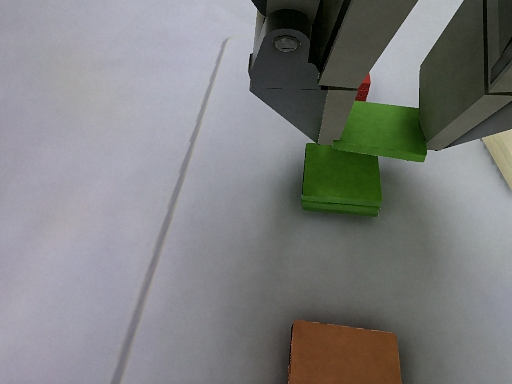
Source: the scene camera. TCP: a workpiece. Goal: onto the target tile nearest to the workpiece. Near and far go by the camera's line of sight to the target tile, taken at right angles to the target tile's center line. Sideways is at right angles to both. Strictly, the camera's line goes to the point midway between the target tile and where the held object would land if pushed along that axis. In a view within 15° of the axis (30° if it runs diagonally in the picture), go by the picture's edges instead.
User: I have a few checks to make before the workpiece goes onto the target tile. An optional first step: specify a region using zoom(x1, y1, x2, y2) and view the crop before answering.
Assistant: zoom(242, 20, 512, 290)
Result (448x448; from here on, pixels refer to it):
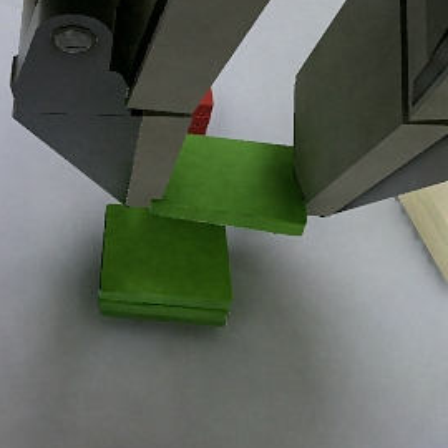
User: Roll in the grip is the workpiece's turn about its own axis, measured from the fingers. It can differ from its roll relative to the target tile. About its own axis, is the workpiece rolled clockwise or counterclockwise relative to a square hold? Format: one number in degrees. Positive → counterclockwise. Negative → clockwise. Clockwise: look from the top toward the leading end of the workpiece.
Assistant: -10.2
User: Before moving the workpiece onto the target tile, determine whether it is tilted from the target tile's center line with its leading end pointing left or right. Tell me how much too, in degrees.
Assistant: right, 1.8°
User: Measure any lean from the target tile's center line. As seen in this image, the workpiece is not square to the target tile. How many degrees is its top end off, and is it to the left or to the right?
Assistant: 1.8 degrees, to the left
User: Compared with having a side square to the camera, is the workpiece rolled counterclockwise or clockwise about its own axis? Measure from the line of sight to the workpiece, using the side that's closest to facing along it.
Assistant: counterclockwise
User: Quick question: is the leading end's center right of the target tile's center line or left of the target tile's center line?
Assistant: right
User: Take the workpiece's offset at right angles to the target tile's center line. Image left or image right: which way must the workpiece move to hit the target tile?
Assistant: Image left
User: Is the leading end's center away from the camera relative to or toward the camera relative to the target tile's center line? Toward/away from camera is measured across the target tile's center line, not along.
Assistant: away
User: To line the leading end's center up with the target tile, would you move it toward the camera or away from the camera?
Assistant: toward
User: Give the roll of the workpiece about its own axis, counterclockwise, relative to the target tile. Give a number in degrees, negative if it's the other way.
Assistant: -9.5
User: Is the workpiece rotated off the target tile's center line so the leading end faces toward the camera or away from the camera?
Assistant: toward
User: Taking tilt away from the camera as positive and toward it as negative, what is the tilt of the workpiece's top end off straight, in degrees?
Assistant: +6.2°
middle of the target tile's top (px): (164, 247)
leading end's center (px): (228, 186)
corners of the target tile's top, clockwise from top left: (105, 202), (224, 209), (235, 302), (98, 290)
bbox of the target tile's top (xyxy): [98, 202, 235, 302]
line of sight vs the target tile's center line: 44.6°
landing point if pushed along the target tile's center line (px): (211, 240)
